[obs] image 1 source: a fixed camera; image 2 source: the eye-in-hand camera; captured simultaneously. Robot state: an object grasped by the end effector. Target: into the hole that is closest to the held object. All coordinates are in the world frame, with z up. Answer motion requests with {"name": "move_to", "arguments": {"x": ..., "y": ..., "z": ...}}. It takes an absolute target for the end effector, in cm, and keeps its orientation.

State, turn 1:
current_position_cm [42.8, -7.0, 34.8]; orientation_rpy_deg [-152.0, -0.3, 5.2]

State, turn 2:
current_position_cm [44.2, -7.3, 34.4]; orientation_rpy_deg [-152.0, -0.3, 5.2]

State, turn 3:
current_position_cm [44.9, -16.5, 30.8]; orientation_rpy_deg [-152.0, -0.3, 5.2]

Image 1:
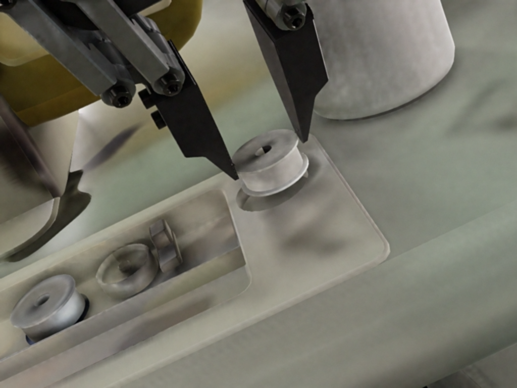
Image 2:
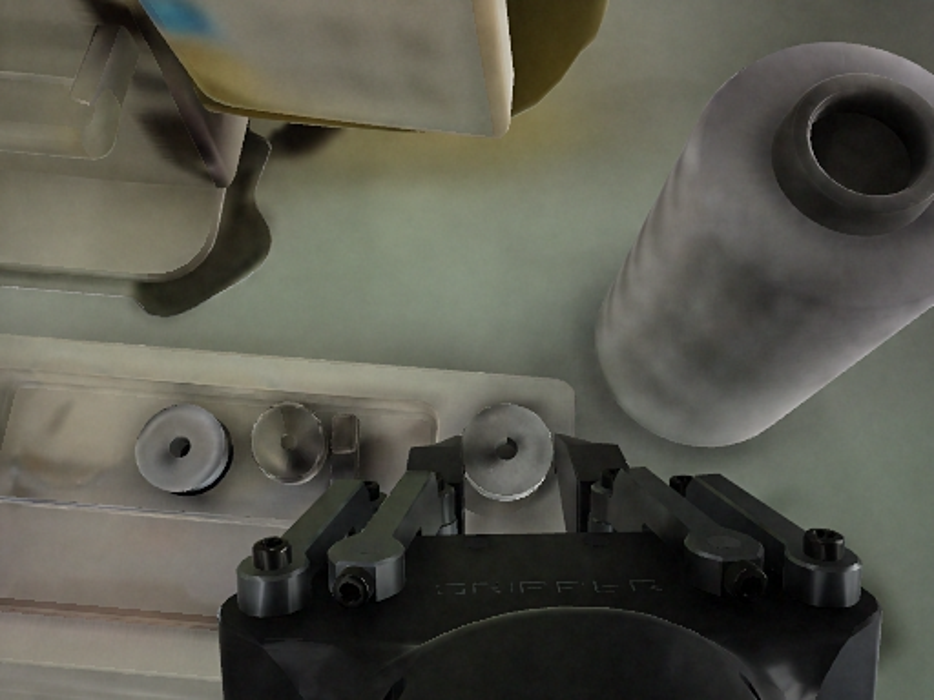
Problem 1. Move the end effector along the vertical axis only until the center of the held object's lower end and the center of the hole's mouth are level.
{"name": "move_to", "arguments": {"x": 44.9, "y": -16.5, "z": 30.6}}
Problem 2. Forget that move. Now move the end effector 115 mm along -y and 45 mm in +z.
{"name": "move_to", "arguments": {"x": 44.9, "y": -28.0, "z": 35.3}}
